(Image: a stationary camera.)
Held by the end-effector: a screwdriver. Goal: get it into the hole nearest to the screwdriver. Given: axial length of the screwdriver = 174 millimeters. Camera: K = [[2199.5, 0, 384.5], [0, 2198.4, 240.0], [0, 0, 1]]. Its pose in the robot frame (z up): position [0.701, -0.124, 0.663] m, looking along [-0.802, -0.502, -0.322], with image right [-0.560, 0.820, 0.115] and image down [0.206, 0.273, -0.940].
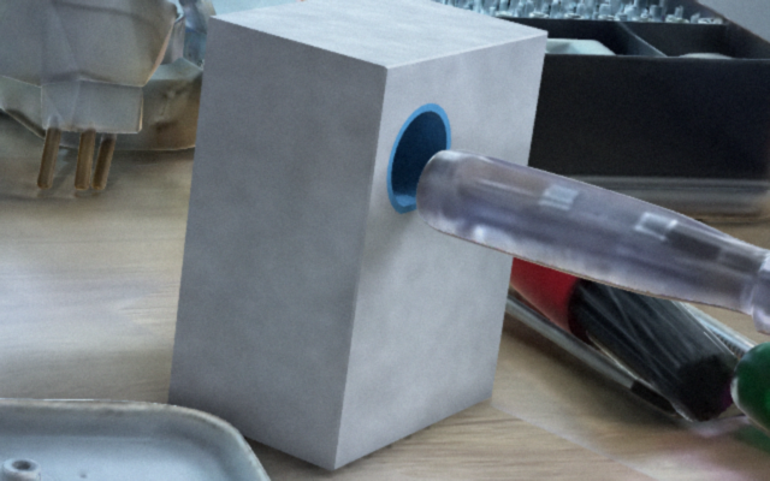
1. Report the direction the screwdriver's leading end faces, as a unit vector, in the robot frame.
[-0.01, -1.00, -0.01]
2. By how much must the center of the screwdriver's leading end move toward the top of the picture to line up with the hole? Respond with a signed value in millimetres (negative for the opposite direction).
+4.0
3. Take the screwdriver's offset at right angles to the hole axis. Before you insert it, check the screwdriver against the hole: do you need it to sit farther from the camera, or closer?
Closer
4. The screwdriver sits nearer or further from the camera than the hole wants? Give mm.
Further, 1.3 mm.
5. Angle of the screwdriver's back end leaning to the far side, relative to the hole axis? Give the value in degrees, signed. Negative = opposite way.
-0.9
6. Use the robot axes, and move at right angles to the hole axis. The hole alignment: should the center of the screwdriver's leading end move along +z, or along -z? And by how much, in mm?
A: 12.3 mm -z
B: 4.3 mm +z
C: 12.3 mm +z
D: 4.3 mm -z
B
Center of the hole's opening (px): (419, 159)
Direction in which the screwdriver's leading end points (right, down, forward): [-0.81, -0.26, 0.52]
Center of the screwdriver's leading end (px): (431, 184)
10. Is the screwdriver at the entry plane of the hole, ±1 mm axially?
No
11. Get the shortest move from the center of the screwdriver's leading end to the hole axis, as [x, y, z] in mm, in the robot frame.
[-0.1, 0.0, 4.3]
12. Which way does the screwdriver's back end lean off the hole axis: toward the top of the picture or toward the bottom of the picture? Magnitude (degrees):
Up, 0.3 degrees
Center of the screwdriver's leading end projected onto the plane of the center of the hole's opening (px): (416, 180)
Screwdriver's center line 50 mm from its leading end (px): (655, 253)
